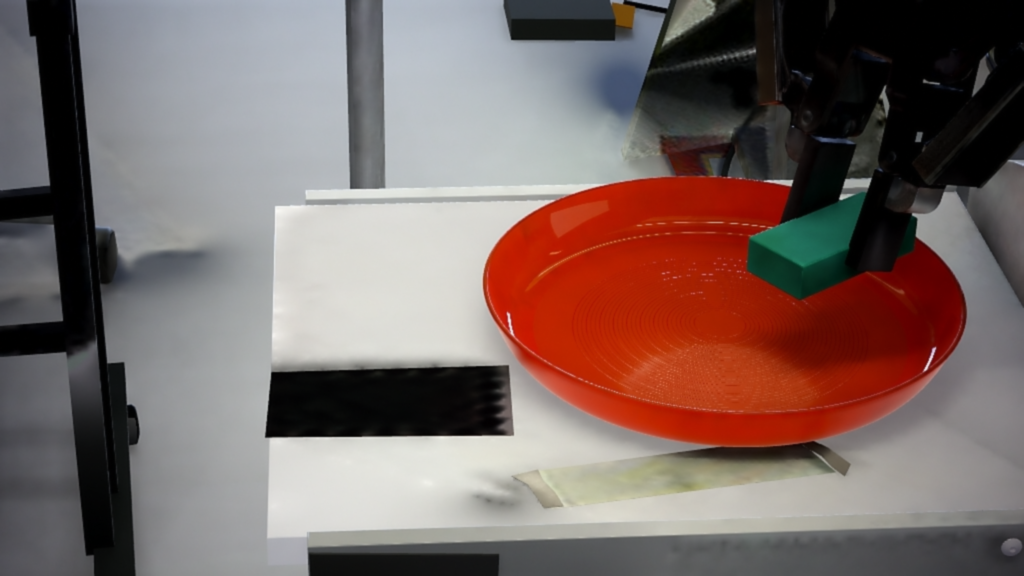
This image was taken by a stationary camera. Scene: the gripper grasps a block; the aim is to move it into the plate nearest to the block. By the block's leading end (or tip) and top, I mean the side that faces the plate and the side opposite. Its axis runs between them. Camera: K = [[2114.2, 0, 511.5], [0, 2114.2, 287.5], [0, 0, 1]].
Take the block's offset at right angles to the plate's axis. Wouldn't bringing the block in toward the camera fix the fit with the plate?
No

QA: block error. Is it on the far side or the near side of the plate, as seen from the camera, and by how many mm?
Near side, 12.3 mm

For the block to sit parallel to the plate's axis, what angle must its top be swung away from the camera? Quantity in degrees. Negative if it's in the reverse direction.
0

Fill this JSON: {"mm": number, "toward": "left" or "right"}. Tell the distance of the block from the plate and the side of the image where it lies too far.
{"mm": 38.7, "toward": "right"}

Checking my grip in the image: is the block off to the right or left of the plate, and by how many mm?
Right, 38.7 mm

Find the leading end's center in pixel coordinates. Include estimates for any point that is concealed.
(830, 261)

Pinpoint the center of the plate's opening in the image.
(724, 287)

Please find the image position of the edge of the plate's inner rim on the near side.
(708, 414)

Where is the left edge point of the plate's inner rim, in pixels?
(492, 268)

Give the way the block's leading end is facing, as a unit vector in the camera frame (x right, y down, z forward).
[-0.01, 0.87, 0.50]

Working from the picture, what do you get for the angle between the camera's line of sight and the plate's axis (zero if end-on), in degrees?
60 degrees

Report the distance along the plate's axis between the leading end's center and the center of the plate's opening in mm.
21.7 mm

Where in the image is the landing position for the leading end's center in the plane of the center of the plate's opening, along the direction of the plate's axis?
(825, 312)

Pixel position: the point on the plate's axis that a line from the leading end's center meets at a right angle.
(728, 237)
